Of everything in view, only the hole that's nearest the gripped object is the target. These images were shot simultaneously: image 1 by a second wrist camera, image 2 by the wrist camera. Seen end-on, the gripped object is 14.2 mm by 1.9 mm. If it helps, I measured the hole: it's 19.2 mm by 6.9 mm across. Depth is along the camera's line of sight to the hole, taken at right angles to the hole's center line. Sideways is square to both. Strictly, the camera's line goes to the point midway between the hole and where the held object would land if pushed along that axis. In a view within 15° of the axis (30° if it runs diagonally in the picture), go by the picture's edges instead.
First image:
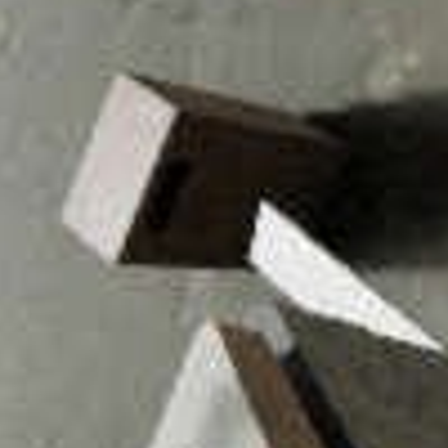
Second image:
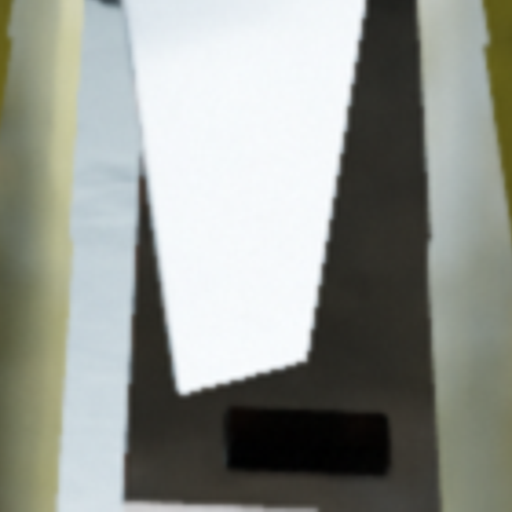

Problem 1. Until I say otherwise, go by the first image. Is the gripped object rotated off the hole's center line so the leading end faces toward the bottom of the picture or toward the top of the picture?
Up
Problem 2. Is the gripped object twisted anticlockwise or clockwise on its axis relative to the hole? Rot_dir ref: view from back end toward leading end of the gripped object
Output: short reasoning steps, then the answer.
Across its leading end, its midline runs from (253, 260) to (265, 201)
Matched to the hole, that would run from (245, 261) to (273, 201)
So it's rolled about 17° anticlockwise
=> Anticlockwise
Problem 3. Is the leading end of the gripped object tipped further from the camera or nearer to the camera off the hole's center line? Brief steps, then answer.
Leading end at (259, 231)
20 mm back along its center line: (317, 281)
If it were straight, that would be at (326, 279)
The difference has a component of 5.4 px nearer to the camera
At about 2.7 px/mm, that's 5.4 / 2.7 = 2.0 mm
Its back end leans asin(2.0 / 20) = 6° that way, so its leading end points further from the camera
=> Further
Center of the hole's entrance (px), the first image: (165, 199)
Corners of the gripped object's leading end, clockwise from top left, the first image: (262, 201), (269, 200), (256, 260), (249, 261)
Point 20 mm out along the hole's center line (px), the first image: (221, 242)
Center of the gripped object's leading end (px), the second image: (240, 368)
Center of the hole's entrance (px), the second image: (306, 441)
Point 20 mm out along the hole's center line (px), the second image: (305, 393)
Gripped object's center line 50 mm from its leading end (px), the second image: (242, 278)
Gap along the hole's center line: 27.9 mm
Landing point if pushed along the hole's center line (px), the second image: (246, 436)
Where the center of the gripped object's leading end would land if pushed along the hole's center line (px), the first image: (177, 172)
